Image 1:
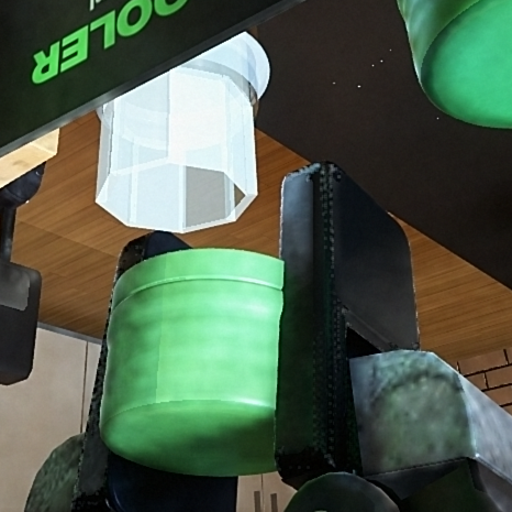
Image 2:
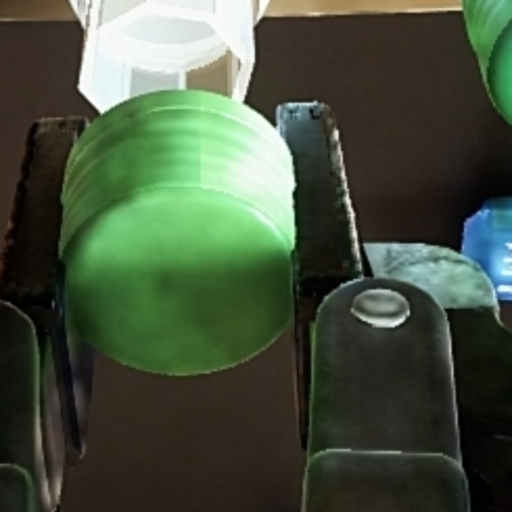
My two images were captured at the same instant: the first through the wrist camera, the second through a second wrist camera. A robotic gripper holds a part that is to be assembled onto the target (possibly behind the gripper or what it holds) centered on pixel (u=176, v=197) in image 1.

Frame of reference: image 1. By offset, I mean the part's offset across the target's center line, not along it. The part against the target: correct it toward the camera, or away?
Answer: toward the camera
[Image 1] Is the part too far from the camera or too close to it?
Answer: Too far from the camera, by 3.9 mm.
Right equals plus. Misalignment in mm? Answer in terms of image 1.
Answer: 5.2 mm
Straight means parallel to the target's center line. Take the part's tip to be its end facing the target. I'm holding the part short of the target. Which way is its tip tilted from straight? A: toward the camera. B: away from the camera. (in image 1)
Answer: B
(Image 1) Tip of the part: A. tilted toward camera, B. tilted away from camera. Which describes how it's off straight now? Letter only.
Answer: B
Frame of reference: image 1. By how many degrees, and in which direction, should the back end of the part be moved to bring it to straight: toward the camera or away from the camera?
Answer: 5°, away from the camera
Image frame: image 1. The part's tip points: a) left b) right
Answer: b
